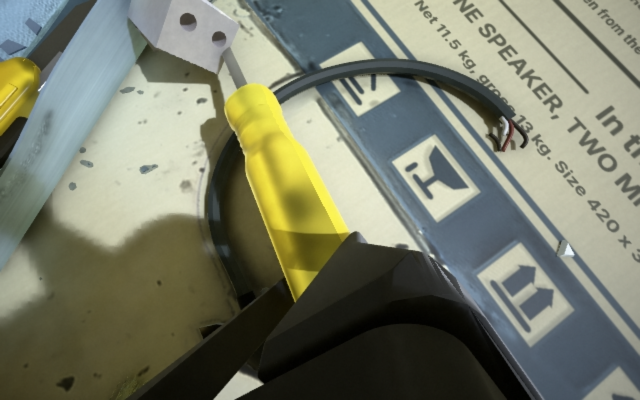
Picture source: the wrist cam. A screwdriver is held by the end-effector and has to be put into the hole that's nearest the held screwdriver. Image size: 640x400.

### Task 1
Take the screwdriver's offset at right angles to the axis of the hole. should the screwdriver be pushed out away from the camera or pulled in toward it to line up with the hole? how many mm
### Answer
pulled in toward the camera, 4.5 mm
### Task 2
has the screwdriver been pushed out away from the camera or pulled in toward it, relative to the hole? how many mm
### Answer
pushed out away from the camera, 4.5 mm
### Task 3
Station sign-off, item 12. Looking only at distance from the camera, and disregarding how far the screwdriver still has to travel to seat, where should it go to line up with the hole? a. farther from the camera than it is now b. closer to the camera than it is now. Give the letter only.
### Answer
b
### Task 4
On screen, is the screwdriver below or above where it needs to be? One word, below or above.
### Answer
below
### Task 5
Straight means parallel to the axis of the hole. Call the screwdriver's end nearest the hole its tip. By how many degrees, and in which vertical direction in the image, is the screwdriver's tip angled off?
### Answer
15° up
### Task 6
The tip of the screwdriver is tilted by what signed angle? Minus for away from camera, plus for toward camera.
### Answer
-3°
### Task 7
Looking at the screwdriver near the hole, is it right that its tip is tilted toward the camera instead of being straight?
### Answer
No
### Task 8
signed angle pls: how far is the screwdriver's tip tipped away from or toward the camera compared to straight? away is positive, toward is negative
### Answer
+3°
